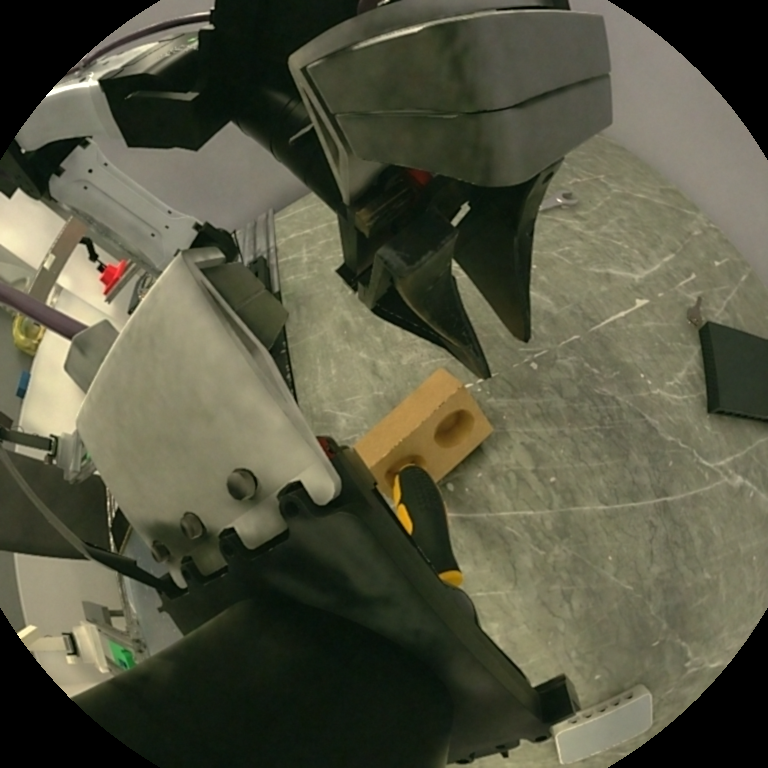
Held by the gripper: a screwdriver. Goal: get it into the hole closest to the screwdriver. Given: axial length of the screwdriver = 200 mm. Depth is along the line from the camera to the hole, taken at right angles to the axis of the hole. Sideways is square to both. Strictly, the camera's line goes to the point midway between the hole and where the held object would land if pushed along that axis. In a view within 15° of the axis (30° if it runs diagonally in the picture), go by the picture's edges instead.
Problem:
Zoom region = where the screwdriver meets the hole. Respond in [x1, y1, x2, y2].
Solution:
[350, 420, 510, 580]
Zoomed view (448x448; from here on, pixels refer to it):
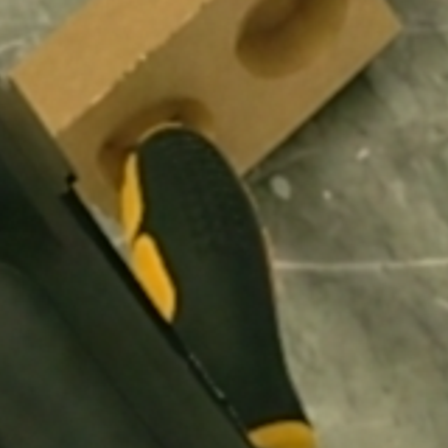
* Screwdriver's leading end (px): (165, 145)
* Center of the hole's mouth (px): (157, 147)
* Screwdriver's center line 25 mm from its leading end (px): (185, 207)
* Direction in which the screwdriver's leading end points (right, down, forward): [-0.14, -0.39, 0.91]
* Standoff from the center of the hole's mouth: 3.1 mm
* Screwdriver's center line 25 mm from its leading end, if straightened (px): (204, 204)
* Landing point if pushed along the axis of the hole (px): (160, 139)

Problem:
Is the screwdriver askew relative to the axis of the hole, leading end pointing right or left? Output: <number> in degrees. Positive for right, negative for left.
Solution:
10

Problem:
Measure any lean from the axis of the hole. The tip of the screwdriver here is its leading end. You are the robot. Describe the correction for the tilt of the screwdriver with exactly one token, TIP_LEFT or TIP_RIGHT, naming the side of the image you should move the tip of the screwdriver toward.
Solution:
TIP_LEFT

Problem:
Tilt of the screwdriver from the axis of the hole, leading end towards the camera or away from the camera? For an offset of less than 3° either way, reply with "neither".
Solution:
Away

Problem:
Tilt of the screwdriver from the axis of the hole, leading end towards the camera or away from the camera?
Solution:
Away

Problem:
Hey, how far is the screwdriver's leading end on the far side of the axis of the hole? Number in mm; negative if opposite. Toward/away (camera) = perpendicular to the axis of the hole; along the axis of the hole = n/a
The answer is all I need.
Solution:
-2.1

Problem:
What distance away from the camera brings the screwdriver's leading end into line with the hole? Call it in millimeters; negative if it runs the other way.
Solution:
2.1
